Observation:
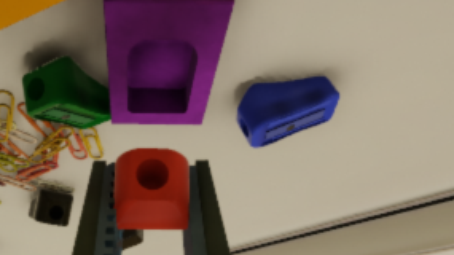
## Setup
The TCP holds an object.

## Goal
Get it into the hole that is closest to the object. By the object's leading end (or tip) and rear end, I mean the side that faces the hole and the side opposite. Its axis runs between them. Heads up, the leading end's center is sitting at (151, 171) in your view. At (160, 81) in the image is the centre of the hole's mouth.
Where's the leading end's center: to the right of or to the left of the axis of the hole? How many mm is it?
left, 3.1 mm
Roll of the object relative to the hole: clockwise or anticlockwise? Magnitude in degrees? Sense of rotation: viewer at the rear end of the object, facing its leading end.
anticlockwise, 1°
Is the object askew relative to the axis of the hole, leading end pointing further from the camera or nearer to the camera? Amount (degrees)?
nearer, 7°
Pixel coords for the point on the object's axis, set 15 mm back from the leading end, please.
(150, 223)
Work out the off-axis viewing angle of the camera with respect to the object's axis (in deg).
70°
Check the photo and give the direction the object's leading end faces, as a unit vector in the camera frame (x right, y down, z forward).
[0.02, -0.95, 0.33]
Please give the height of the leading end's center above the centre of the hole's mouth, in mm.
33.4 mm
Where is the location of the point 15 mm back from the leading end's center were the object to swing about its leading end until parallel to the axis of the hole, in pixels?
(151, 221)
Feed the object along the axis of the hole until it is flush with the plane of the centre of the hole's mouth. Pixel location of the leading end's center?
(150, 77)
